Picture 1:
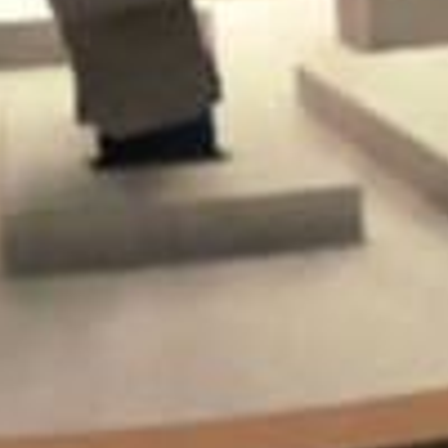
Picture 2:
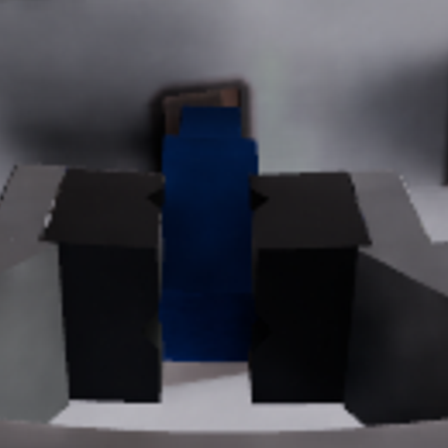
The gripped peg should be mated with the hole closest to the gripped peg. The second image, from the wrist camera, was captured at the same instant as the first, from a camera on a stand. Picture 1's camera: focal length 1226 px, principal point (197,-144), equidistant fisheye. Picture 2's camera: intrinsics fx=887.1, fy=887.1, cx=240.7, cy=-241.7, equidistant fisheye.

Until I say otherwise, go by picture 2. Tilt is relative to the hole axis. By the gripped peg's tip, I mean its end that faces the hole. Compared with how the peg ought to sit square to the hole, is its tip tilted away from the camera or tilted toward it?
Away from the camera

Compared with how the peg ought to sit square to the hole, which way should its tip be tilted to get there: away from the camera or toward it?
Toward it

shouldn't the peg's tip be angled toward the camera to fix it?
yes

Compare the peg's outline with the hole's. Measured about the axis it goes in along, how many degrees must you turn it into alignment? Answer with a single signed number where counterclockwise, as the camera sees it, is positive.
+3 degrees

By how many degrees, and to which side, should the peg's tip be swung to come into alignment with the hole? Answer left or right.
10 degrees, left
